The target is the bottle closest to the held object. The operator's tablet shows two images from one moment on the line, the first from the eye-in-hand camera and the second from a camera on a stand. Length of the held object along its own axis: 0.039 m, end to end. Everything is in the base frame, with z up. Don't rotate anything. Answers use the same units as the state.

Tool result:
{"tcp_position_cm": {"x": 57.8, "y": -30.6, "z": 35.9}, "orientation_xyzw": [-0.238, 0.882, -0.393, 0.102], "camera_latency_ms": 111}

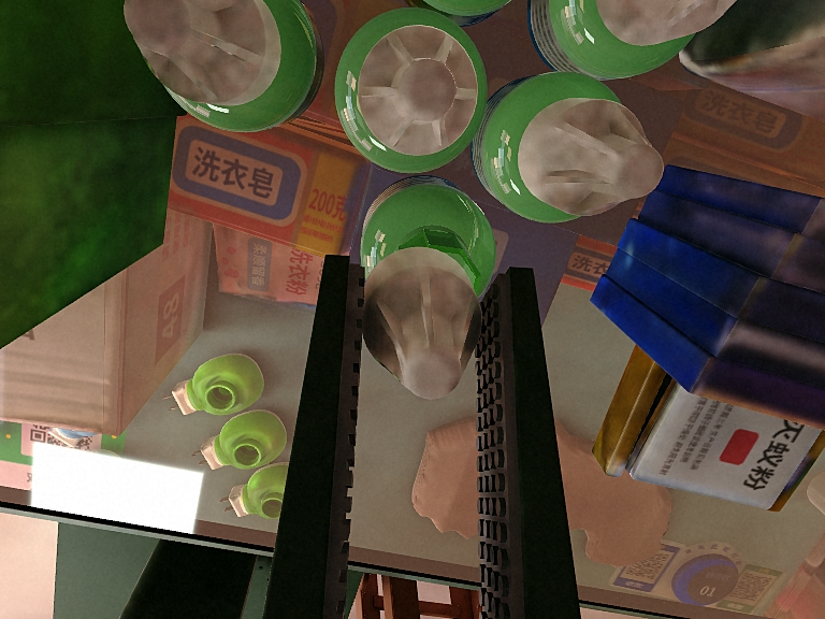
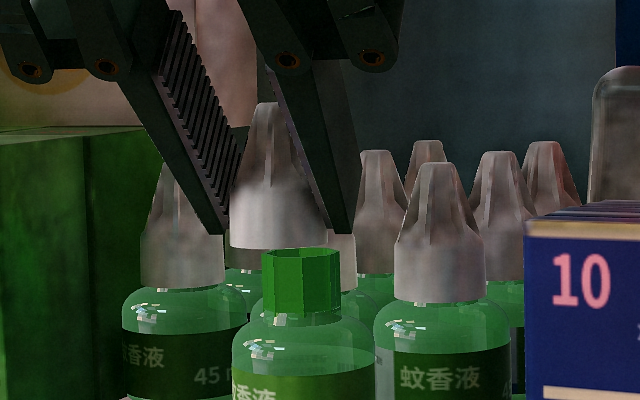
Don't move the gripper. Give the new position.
{"x": 57.8, "y": -30.6, "z": 35.9}
